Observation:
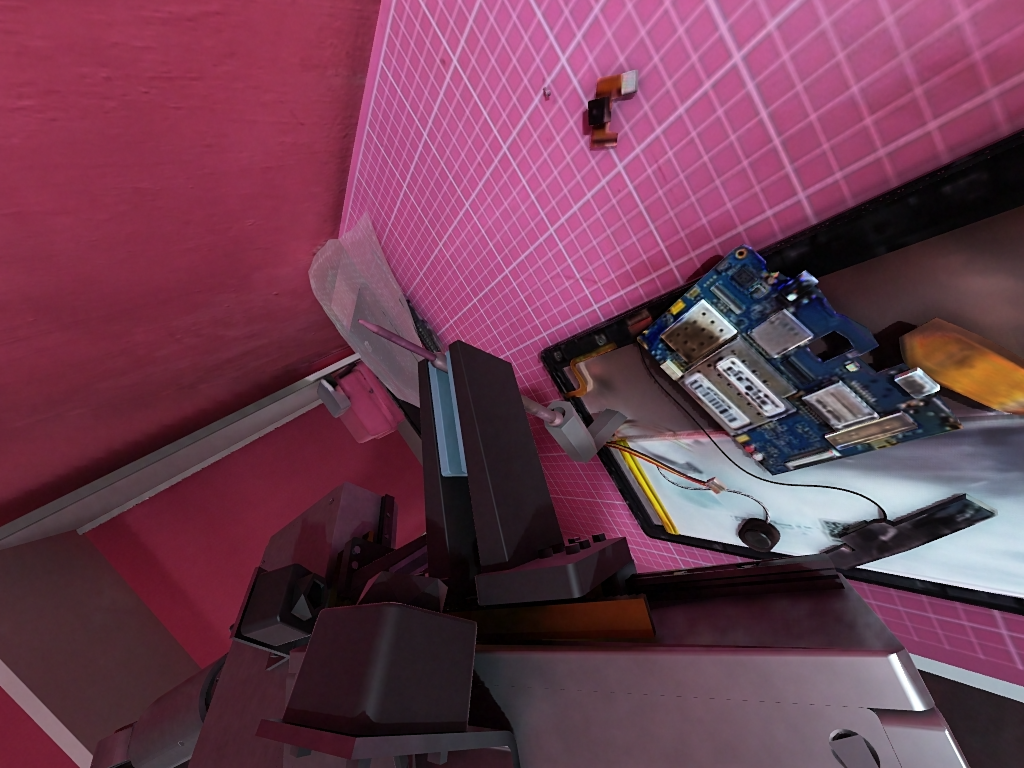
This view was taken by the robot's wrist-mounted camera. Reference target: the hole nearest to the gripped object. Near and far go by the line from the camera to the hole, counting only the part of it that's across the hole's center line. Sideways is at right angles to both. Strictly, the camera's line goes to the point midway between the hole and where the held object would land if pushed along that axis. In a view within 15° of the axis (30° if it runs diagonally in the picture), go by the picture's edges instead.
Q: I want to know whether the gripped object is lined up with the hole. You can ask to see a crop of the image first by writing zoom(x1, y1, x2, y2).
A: zoom(500, 380, 600, 480)
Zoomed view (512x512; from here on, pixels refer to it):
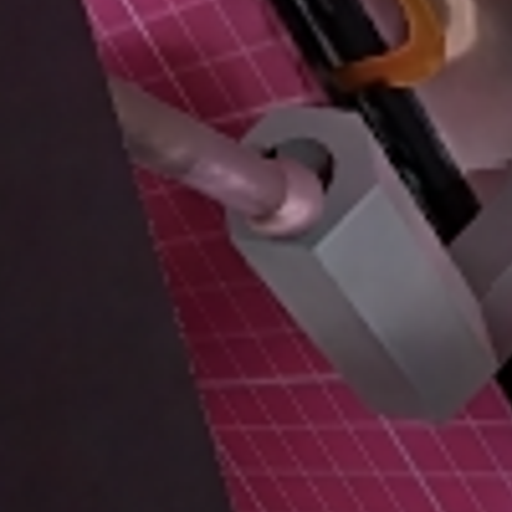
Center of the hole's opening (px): [294, 174]
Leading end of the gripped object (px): [292, 204]
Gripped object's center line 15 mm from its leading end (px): [214, 165]
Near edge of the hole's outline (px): [315, 203]
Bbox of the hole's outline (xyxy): [254, 137, 334, 212]
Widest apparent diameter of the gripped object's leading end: 78 px
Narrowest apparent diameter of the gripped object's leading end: 67 px
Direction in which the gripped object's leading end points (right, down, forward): [0.57, 0.31, 0.76]
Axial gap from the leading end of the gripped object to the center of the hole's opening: 2.8 mm
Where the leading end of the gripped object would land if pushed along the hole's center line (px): [301, 217]
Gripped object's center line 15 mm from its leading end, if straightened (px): [234, 126]
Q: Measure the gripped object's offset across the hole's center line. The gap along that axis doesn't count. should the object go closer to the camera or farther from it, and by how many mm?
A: farther from the camera, 4.8 mm
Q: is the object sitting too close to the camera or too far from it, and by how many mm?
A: too close to the camera, 4.8 mm
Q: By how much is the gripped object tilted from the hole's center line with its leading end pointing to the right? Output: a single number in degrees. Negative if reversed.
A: 14
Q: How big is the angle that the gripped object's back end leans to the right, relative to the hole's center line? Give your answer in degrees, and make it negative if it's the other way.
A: -14
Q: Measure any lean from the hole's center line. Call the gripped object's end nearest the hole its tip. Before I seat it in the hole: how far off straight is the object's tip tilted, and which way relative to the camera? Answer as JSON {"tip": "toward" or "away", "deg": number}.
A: {"tip": "away", "deg": 7}
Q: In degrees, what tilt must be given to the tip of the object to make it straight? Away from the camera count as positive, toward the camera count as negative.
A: -7°
